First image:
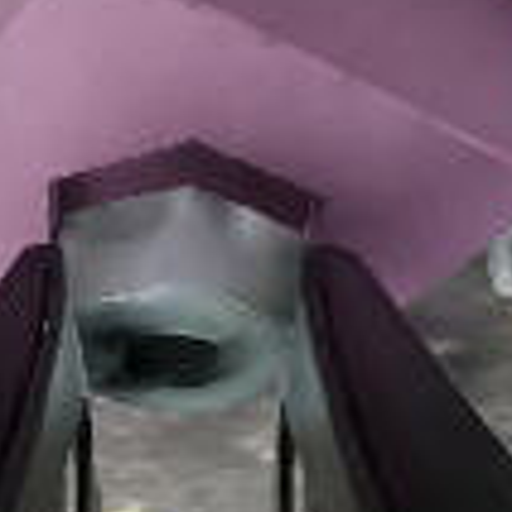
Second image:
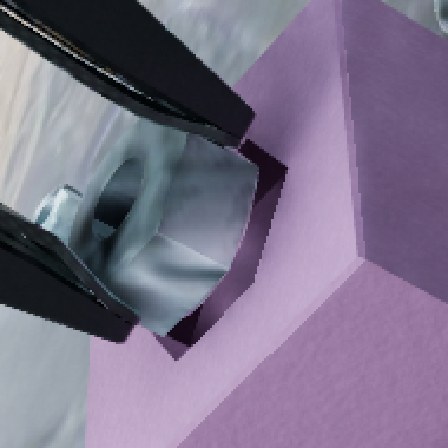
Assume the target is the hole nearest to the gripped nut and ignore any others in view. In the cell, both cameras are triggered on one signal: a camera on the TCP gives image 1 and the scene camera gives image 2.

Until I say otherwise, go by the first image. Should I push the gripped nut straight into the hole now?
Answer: Yes. It's lined up and straight, so guide it straight in.
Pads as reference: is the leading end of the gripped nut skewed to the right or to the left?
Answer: right
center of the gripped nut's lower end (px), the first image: [182, 256]
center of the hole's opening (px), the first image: [182, 238]
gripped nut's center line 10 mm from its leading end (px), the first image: [173, 362]
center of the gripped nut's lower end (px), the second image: [200, 240]
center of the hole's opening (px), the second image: [212, 247]
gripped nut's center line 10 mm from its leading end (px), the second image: [117, 197]
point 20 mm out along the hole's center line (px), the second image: [44, 157]
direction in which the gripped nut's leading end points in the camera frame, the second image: [0.81, 0.44, 0.38]
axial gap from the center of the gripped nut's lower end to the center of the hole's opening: 2 mm
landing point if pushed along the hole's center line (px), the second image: [213, 247]
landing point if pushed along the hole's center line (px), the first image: [183, 240]
